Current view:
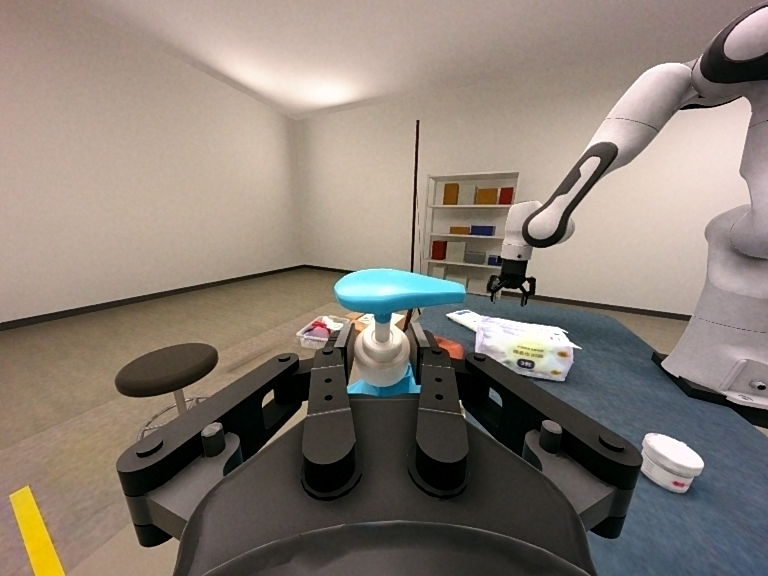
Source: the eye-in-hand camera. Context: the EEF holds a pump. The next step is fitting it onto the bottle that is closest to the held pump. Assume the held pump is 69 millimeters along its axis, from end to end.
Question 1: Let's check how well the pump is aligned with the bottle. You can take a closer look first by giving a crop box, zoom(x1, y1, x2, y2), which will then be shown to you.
zoom(250, 220, 480, 450)
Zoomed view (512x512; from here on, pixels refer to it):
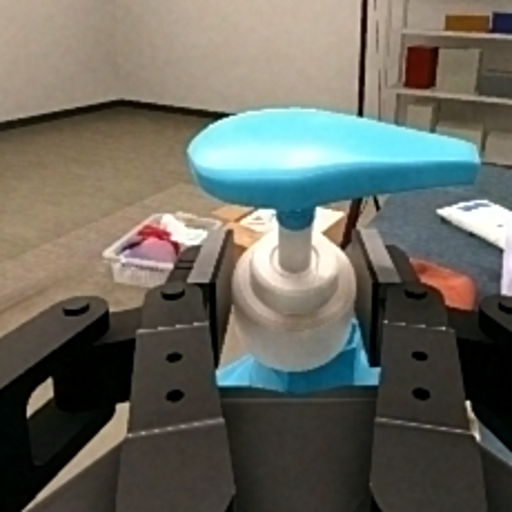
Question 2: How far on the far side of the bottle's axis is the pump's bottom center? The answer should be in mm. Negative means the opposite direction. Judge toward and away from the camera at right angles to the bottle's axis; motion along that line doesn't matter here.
-14.0
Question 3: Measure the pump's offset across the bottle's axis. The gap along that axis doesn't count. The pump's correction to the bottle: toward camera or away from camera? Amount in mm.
Away from camera, 14.0 mm.
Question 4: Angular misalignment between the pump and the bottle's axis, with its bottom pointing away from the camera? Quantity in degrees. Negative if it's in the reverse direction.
+24.0
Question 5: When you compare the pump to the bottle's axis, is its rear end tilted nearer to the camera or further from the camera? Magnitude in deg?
Nearer, 24.0°
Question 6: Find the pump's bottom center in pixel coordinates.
x=293, y=315
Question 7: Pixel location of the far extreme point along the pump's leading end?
x=296, y=267
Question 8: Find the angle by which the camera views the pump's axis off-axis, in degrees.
33.2°
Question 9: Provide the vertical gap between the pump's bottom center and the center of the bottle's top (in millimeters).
13.4 mm
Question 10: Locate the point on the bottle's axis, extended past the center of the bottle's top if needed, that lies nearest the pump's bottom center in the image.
x=319, y=292
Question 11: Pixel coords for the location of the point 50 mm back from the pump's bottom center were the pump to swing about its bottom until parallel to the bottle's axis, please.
x=298, y=156
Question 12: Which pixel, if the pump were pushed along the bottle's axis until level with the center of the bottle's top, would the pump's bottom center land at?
x=292, y=353
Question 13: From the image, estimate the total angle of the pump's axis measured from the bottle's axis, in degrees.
24.0°
